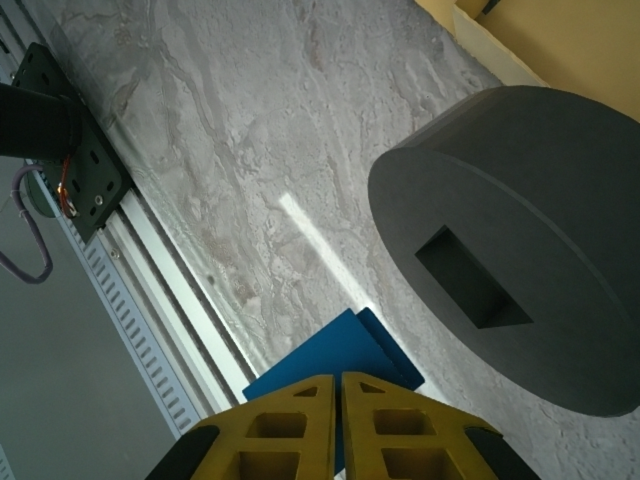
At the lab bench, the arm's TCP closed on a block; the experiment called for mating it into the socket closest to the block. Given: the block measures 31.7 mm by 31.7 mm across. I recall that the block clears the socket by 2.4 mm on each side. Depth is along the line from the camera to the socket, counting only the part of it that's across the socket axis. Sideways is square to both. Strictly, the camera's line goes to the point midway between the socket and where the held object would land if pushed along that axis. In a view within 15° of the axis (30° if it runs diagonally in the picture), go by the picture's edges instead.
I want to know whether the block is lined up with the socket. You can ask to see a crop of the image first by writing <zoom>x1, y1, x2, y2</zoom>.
<zoom>330, 80, 640, 390</zoom>
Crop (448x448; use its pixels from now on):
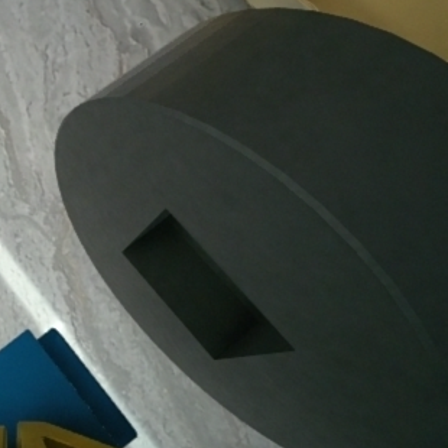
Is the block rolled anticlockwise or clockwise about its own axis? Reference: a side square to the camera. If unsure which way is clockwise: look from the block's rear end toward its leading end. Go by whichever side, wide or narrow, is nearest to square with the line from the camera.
Clockwise
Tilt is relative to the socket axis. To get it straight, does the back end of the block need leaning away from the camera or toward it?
Toward the camera
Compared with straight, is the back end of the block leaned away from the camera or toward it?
Away from the camera
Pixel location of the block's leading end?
(89,377)
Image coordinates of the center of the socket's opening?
(192,292)
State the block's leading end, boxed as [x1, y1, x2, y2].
[49, 325, 142, 437]
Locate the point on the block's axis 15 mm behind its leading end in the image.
(36,419)
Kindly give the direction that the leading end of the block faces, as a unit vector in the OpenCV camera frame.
[0.80, -0.60, 0.08]
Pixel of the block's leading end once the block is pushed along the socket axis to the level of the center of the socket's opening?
(194,290)
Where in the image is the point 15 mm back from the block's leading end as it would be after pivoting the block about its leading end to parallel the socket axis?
(36,420)
